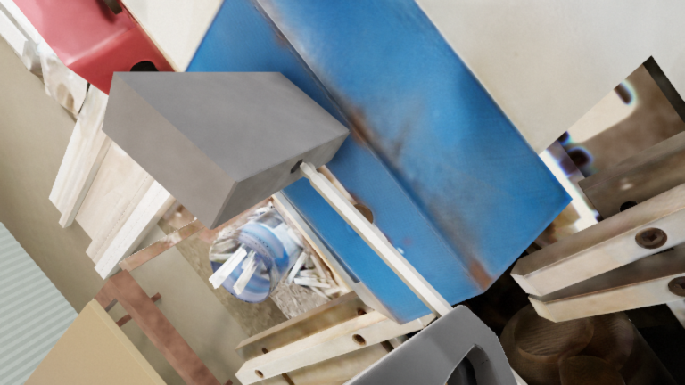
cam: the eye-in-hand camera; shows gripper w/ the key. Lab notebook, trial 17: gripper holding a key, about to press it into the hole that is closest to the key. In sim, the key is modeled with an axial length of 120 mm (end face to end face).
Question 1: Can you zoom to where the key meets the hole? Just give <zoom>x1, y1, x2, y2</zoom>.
<zoom>250, 120, 370, 240</zoom>
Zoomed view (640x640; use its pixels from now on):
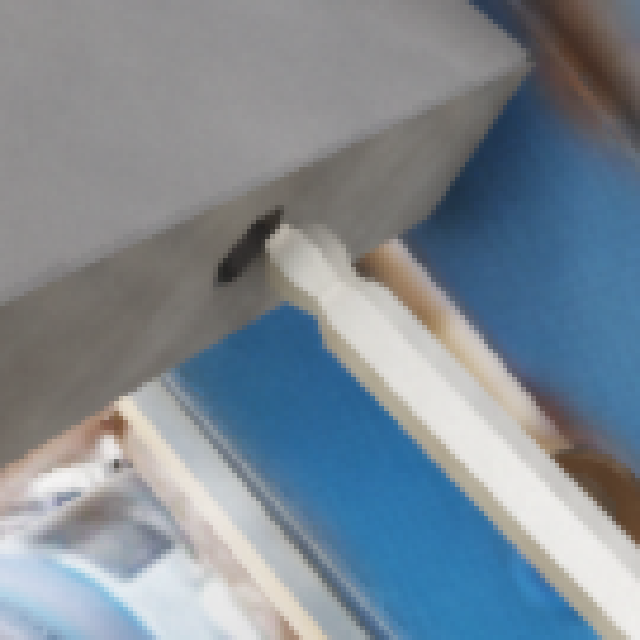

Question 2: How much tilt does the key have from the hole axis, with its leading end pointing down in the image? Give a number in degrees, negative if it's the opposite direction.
-5

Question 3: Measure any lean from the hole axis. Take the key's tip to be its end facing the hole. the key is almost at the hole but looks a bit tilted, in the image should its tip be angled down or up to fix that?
its tip should be angled down.

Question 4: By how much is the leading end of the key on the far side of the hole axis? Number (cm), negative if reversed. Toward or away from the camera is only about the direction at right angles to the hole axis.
0.28

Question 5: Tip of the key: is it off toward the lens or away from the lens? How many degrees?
Away from the lens, 7°

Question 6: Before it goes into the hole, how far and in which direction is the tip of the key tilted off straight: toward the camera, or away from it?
7° away from the camera

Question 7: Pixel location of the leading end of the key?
x=280, y=238

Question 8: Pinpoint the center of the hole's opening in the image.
x=248, y=248

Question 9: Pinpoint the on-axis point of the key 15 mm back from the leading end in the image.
x=430, y=394

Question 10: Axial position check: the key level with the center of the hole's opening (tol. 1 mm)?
yes

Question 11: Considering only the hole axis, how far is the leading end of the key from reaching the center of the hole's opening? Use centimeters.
0.05 cm

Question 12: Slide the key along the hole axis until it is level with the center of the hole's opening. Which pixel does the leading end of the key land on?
x=274, y=233
